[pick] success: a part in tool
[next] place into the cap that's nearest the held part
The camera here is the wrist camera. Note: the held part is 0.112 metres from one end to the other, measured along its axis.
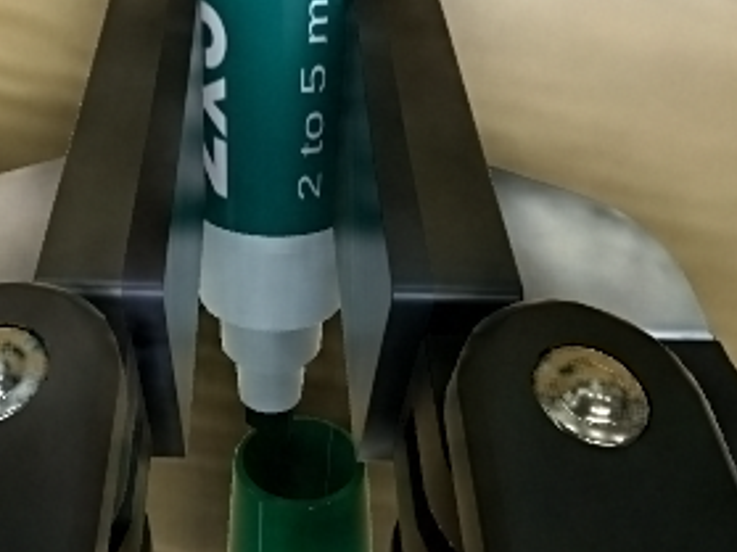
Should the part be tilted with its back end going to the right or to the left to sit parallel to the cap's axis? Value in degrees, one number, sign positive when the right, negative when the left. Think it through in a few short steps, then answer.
Leading end at x=277, y=436
30 mm back along its center line: x=282, y=204
If it were straight, that would be at x=275, y=203
The difference has a component of 7.4 px to the right
At about 9.44 px/mm, that's 7.4 / 9.44 = 0.8 mm
Its back end leans asin(0.8 / 30) = 2° that way, so its leading end points to the left
Answer: -2
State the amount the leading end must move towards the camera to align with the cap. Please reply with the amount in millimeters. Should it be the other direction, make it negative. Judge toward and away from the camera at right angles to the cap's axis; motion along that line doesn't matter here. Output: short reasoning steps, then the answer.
Leading end at x=277, y=436, cap at x=299, y=457
Gap along the axis ≈ 1.9 mm
Pushed straight in, it lands at x=277, y=448
Its miss has a component of 7.9 px further from the camera
Scale that way ≈ 5.78 px/mm
Offset = 7.9 / 5.78 = 1.4 mm
Answer: 1.4
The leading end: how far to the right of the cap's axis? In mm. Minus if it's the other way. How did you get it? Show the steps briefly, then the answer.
Leading end at x=277, y=436, cap at x=299, y=457
Gap along the axis ≈ 1.9 mm
Pushed straight in, it lands at x=277, y=448
Its miss has a component of 22.0 px to the left
Scale that way ≈ 8.39 px/mm
Offset = 22.0 / 8.39 = 2.6 mm
Answer: -2.6
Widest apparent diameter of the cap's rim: 115 px
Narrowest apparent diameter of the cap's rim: 79 px
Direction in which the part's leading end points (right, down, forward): [-0.01, 0.94, 0.35]
